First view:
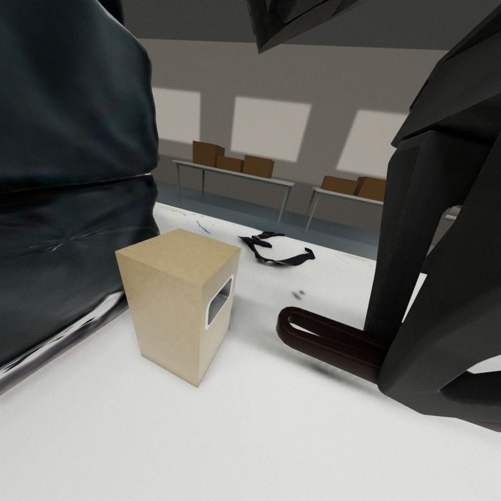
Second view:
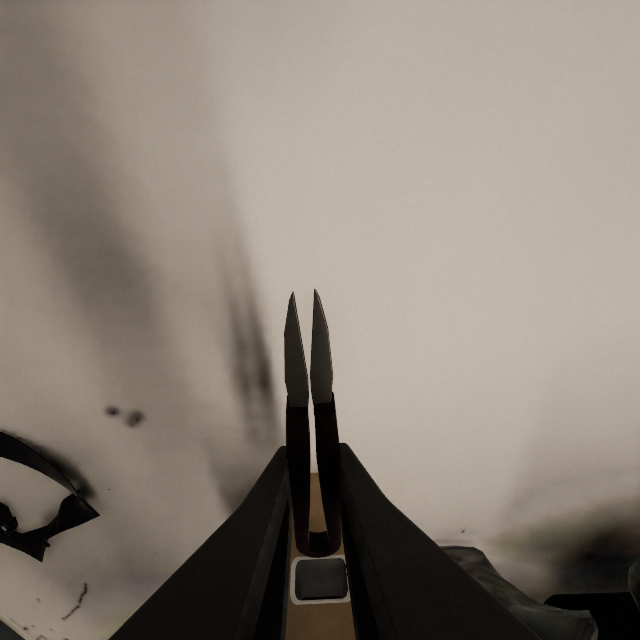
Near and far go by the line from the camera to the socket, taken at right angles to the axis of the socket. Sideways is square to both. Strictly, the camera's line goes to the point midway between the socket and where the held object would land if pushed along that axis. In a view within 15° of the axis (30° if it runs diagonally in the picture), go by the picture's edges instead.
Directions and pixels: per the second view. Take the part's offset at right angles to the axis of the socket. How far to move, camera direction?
2 mm away from the camera.
